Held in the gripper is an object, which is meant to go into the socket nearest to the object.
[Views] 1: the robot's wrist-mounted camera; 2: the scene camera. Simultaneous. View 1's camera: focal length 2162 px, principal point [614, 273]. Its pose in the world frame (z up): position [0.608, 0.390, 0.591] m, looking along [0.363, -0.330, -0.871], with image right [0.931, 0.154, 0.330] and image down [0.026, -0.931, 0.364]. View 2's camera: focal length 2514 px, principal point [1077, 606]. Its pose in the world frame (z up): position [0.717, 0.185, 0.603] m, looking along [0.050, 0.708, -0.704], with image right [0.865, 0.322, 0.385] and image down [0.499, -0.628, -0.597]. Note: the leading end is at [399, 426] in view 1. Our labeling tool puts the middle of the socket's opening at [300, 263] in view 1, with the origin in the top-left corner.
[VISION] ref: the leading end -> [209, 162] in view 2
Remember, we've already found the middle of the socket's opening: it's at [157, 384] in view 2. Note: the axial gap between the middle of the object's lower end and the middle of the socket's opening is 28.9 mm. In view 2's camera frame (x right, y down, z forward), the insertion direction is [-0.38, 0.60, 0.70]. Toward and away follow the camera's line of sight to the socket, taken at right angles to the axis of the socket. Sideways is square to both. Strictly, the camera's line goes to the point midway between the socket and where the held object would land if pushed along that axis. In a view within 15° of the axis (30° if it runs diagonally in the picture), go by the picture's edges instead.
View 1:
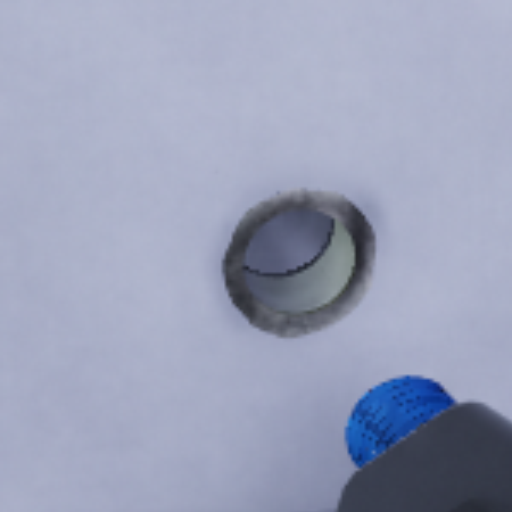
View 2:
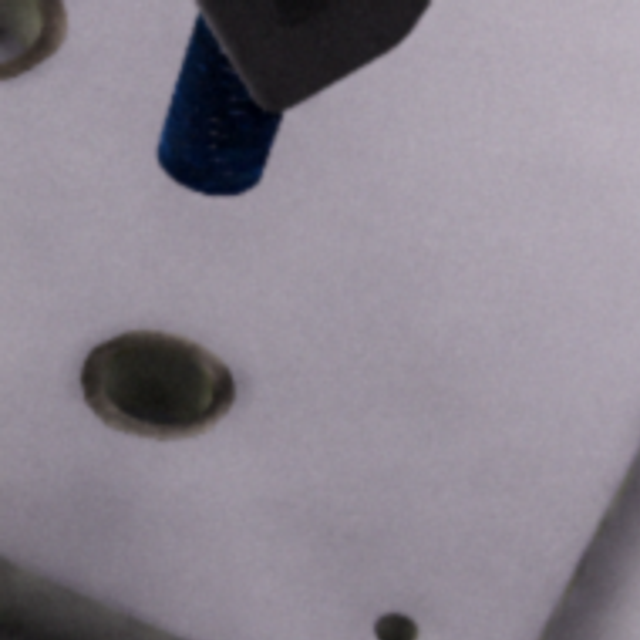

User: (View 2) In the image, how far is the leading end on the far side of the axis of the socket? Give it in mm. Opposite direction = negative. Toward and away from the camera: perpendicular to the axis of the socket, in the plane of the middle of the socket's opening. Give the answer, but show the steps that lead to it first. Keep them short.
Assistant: View 2: leading end at [209, 162], socket at [157, 384]
View 1: leading end at [399, 426], socket at [300, 263]
Let g be the gap along the axis, d the offset away from view 2's camera, and s the offset to the right in view 2
s ≈ 0.6 mm
In view 2 it looks 18.2 mm out along the axis: 0.67 g + 0.74 d = 18.2
In view 1 it looks 13.4 mm out along the axis: 0.41 g - 0.9 d + 0.12 s = 13.4
Solving: g = 29.0 mm, d = -1.6 mm
=> -1.6
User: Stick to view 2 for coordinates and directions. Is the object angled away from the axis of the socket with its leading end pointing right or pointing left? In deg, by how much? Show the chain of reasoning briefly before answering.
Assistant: Leading end at [209, 162]
10 mm back along its center line: [239, 68]
If it were straight, that would be at [227, 68]
The difference has a component of 11.9 px right
At about 13.85 px/mm, that's 11.9 / 13.85 = 0.9 mm
Its tail end leans asin(0.9 / 10) = 5° that way, so its leading end points left
=> Left, 5°
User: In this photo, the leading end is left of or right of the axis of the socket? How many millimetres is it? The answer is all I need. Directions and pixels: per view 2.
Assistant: Right, 0.6 mm
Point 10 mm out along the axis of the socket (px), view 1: [326, 309]
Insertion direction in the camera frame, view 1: [-0.33, -0.36, 0.87]
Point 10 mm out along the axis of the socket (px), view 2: [172, 307]
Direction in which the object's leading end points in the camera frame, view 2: [-0.46, 0.60, 0.65]
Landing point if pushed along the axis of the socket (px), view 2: [162, 399]
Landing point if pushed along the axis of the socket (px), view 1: [314, 276]
